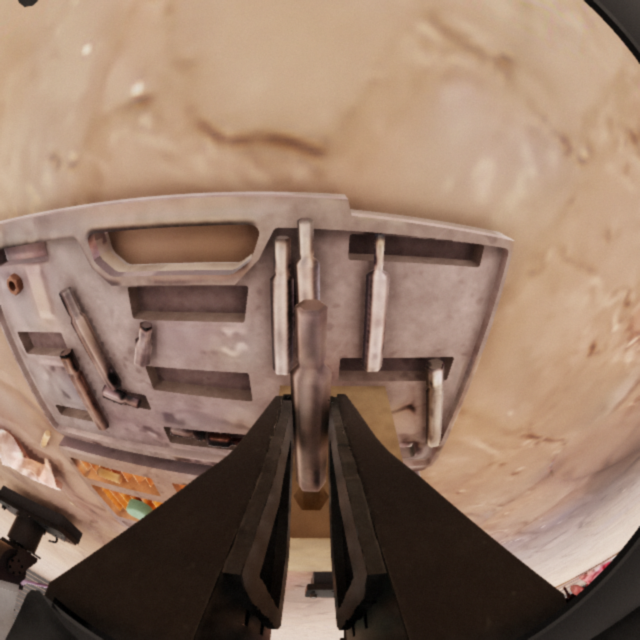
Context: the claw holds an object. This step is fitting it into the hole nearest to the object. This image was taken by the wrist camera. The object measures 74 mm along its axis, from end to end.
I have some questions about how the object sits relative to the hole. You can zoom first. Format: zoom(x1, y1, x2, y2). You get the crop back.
zoom(220, 400, 370, 550)
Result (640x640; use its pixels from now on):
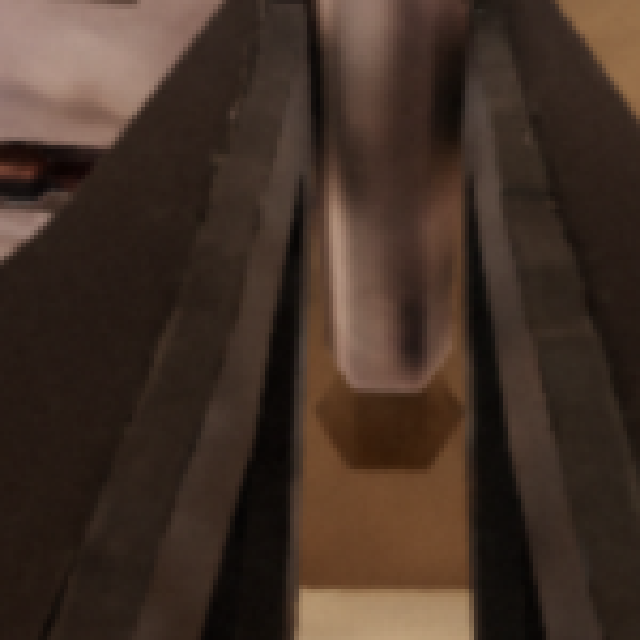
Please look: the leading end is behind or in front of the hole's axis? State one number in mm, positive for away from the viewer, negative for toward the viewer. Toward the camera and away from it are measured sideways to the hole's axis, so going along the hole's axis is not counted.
-3
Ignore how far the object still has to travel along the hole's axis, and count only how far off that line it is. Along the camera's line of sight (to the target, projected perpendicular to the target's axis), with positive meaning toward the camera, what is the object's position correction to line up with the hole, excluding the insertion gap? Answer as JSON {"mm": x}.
{"mm": -3}
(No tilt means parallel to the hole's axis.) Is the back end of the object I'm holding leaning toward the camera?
No.
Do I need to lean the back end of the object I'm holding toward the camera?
Yes.
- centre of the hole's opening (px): x=389, y=411
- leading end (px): x=388, y=349
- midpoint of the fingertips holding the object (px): x=387, y=46
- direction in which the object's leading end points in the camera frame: [-0.02, 0.88, 0.48]
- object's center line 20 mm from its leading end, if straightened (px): x=388, y=221
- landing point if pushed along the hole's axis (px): x=388, y=440
